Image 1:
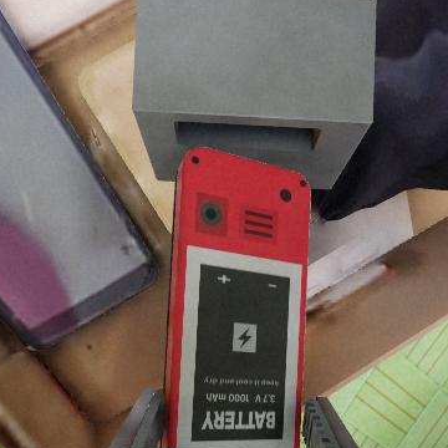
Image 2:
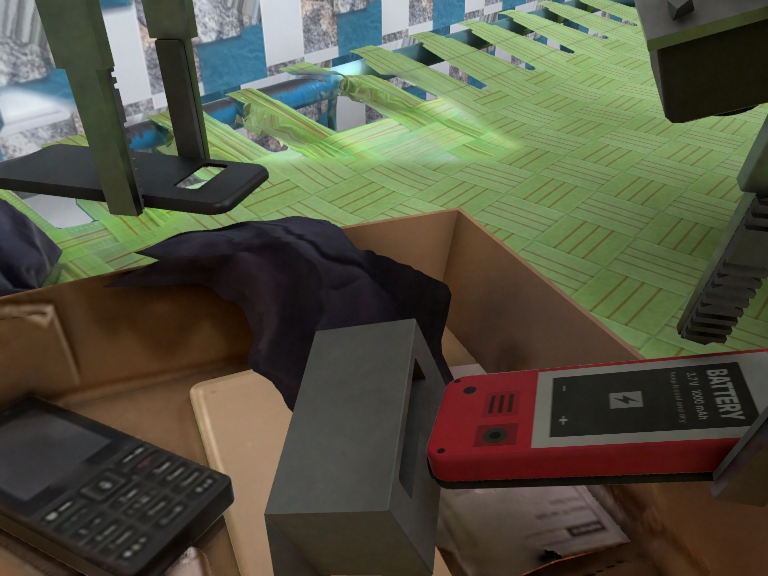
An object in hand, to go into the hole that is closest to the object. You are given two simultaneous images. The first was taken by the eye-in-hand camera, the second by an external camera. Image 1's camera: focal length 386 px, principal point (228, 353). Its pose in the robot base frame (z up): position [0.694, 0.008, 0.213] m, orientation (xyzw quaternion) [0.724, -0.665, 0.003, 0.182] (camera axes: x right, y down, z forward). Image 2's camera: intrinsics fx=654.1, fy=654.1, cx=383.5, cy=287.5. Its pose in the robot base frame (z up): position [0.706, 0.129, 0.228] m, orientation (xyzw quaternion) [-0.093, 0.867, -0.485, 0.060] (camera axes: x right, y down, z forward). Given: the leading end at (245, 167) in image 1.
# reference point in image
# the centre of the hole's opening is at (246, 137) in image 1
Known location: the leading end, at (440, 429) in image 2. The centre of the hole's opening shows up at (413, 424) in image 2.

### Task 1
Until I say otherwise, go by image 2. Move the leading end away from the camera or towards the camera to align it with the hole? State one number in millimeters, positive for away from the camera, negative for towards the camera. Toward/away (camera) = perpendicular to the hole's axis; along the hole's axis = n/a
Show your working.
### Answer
Image 2: leading end at (440, 429), hole at (413, 424)
Image 1: leading end at (245, 167), hole at (246, 137)
Let g be the gap along the axis, d the offset away from image 2's camera, and s the offset downward in image 2
s ≈ 2.1 mm
In image 2 it looks 8.6 mm out along the axis: 0.95 g + 0.31 d = 8.6
In image 1 it looks 0.1 mm across the axis (right is positive): 0.53 d - 0.85 s = 0.1
Solving: g = 7.9 mm, d = 3.6 mm
Final answer: -3.6
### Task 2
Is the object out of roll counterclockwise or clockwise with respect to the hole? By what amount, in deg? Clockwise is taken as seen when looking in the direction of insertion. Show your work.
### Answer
Across its leading end, its midline runs from (435, 413) to (444, 444)
Matched to the hole, that would run from (434, 418) to (445, 439)
So it's rolled about 21° clockwise
Final answer: 21° clockwise
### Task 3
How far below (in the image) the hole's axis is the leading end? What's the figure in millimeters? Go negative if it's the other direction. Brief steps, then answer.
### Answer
Leading end at (440, 429), hole at (413, 424)
Gap along the axis ≈ 7.8 mm
Pushed straight in, it lands at (417, 430)
Its miss has a component of 6.6 px down in the image
Scale that way ≈ 3.1 px/mm
Offset = 6.6 / 3.1 = 2.1 mm
Final answer: +2.1
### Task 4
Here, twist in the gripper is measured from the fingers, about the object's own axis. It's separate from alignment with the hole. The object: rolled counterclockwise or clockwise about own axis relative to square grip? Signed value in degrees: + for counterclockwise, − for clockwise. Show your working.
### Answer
Across its leading end, its midline runs from (435, 413) to (444, 444)
Square in the fingers, that would run from (434, 418) to (445, 439)
So it's rolled about 21° clockwise
Final answer: -21
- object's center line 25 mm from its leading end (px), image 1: (242, 239)
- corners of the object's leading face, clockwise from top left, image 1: (193, 141), (306, 173), (288, 187), (183, 161)
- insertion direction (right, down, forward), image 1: [0.04, -1.00, 0.03]
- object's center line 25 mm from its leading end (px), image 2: (516, 424)
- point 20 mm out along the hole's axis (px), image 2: (473, 420)
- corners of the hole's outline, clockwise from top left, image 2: (415, 356), (426, 379), (411, 500), (398, 479)
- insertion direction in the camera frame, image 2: [-0.93, 0.14, 0.33]
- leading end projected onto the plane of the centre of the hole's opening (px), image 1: (246, 144)
